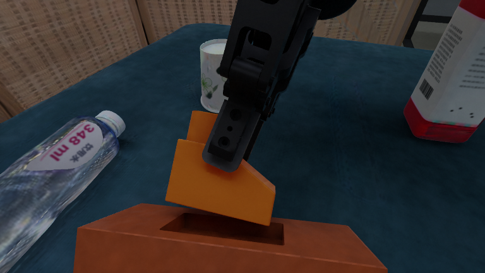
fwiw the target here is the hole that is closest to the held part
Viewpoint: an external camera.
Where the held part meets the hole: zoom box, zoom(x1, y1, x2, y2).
zoom(110, 33, 350, 273)
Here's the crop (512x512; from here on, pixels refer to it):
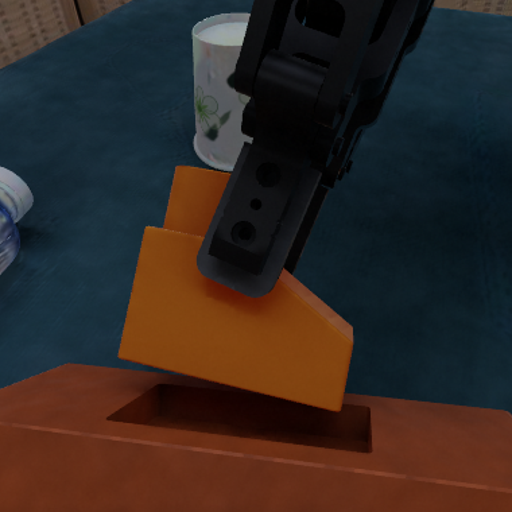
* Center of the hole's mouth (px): (248, 412)
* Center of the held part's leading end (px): (237, 371)
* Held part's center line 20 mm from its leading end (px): (250, 306)
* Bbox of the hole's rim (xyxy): [103, 383, 372, 454]
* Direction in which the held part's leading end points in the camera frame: [-0.19, 0.98, -0.05]
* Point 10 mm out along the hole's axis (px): (250, 375)
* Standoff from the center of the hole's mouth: 7.2 mm
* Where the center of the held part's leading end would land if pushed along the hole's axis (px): (236, 395)
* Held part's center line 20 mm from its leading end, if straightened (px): (241, 305)
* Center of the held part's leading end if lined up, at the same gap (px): (250, 385)
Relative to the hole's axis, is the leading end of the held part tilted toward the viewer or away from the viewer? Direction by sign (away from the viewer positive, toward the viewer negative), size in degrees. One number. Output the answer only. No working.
1
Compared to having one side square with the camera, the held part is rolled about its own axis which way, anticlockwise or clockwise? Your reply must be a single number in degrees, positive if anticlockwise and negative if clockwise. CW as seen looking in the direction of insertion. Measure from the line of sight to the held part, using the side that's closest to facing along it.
-10
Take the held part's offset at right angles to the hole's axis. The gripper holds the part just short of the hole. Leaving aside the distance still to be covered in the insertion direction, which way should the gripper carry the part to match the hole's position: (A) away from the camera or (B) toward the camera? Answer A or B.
B
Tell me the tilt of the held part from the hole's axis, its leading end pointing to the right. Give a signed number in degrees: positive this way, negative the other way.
-8
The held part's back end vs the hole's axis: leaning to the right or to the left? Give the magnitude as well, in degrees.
Right, 8°
